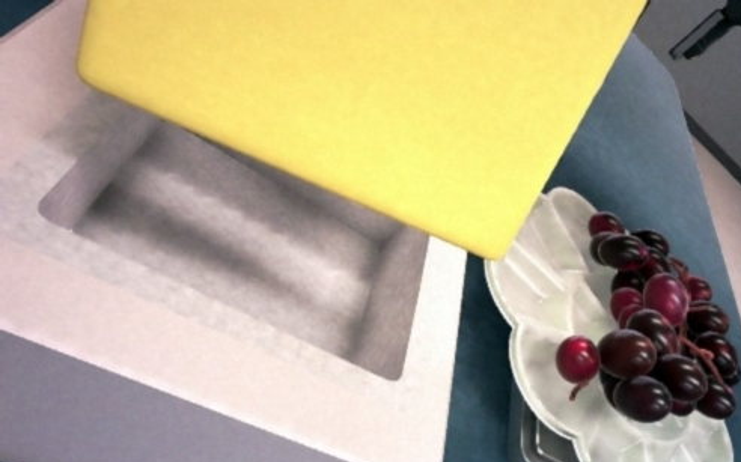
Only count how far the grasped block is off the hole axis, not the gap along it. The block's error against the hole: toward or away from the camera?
Toward

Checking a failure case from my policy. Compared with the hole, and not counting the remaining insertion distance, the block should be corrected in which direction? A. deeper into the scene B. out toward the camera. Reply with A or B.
A

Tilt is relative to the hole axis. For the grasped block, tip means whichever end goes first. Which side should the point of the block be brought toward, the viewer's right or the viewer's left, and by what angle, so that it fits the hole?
The viewer's left, 13°

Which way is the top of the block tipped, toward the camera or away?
away

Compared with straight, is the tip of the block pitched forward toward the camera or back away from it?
The tip is pitched forward toward the camera.

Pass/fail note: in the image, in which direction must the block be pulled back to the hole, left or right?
Right
